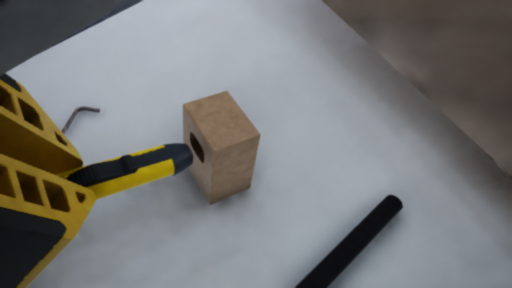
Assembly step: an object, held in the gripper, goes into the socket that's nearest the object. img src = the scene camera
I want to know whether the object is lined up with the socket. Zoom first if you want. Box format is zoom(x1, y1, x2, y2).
zoom(40, 40, 230, 230)
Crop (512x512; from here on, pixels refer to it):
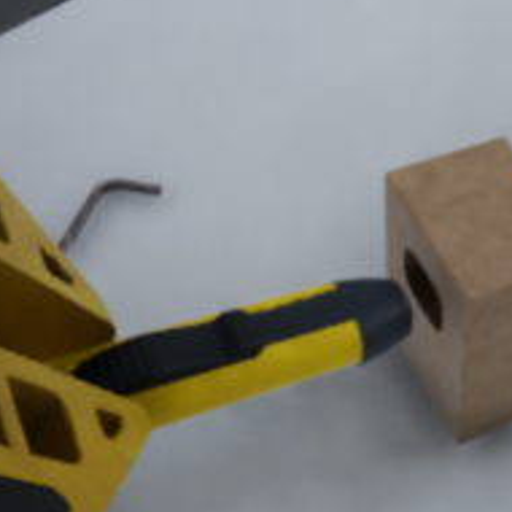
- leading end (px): [403, 306]
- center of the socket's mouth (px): [422, 289]
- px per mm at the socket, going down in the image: 5.6
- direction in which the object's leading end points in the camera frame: [0.84, -0.27, 0.46]
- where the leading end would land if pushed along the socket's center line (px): [439, 293]
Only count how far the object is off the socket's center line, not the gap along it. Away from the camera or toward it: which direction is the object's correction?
Away from the camera.
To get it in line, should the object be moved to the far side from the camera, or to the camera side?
To the far side from the camera, 8.4 mm.
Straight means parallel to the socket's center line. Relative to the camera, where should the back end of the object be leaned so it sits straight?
Away from the camera
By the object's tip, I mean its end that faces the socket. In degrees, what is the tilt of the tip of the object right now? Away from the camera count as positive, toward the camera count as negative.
+3°
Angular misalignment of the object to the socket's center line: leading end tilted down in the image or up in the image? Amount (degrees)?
down, 3 deg
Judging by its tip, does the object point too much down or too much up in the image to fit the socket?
down
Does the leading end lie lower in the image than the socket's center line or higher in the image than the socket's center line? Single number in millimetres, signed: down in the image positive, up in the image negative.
1.6
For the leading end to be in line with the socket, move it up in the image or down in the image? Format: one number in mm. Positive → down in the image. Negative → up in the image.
-1.6
